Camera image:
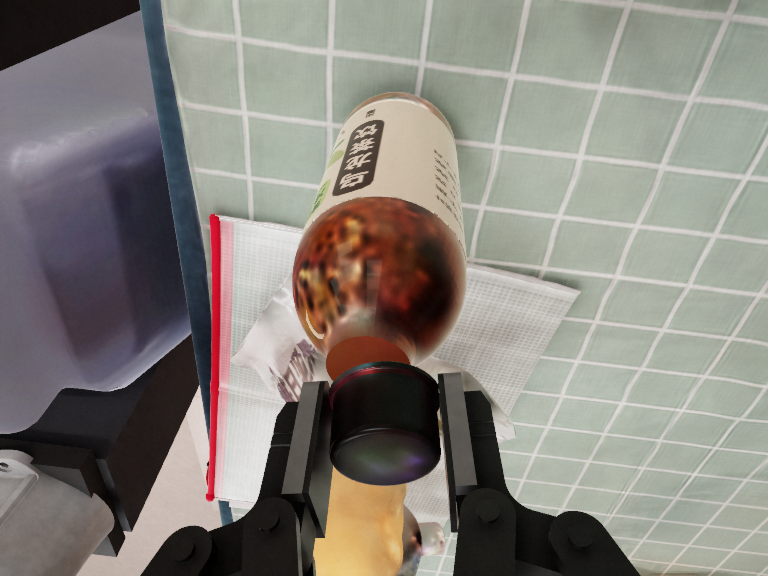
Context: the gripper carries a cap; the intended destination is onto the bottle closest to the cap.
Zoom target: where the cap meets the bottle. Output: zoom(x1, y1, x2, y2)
zoom(230, 250, 450, 470)
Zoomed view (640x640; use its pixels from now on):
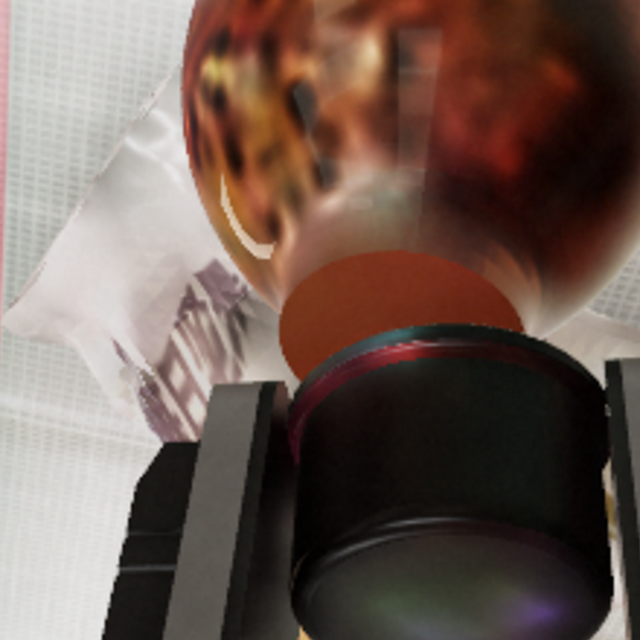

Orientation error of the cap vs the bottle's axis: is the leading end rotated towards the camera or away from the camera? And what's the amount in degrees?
4° towards

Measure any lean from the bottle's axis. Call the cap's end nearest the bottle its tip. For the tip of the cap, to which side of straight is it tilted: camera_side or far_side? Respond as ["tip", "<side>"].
["tip", "camera_side"]

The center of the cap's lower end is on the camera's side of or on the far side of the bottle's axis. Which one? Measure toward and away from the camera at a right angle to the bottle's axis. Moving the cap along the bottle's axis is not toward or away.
far side

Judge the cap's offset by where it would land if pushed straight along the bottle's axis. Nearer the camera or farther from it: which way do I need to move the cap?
Nearer the camera.

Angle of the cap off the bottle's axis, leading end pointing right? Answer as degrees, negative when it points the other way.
-5

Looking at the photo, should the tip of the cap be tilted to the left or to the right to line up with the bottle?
To the right.
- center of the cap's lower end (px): (449, 427)
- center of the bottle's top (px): (402, 343)
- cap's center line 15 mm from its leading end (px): (451, 556)
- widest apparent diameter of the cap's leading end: 327 px
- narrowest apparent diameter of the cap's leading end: 197 px
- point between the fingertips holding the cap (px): (450, 473)
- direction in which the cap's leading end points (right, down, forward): [-0.01, -0.67, 0.74]
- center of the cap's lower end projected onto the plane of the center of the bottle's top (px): (454, 372)
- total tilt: 7°
